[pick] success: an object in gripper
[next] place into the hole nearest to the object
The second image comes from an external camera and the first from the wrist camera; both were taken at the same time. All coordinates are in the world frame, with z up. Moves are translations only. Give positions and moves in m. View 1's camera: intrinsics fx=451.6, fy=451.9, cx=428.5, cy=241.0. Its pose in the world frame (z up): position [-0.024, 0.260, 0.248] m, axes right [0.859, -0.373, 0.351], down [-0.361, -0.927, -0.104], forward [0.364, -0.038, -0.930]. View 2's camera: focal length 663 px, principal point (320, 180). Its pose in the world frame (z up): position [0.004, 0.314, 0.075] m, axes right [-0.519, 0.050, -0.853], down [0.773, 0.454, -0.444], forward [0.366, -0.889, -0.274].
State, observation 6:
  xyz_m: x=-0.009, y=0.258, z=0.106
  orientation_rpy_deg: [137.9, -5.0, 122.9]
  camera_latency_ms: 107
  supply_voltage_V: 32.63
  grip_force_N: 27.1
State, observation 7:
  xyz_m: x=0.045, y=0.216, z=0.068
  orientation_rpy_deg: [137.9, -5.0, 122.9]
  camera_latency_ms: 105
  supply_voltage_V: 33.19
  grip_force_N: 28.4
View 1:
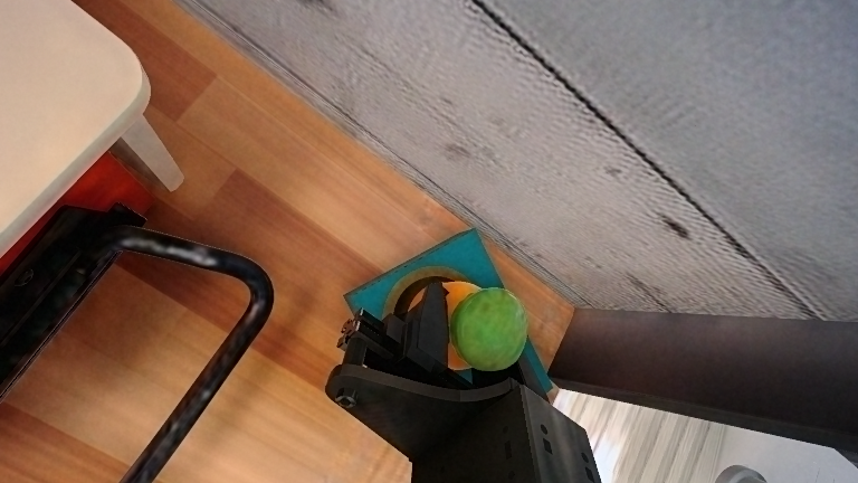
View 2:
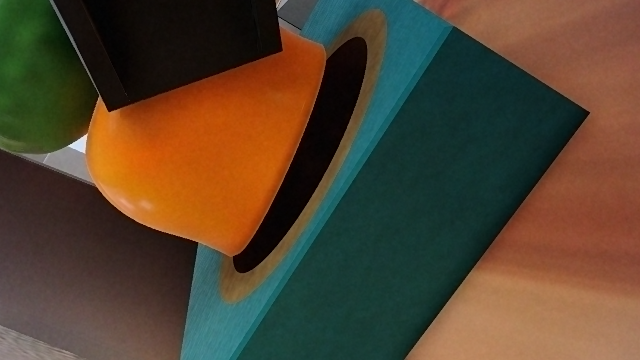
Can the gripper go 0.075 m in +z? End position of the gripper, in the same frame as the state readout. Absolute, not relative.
x=0.045, y=0.216, z=0.143
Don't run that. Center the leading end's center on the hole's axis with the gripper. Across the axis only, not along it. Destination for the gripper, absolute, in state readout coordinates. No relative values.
x=0.043, y=0.218, z=0.068
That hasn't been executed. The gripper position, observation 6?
x=-0.009, y=0.258, z=0.106
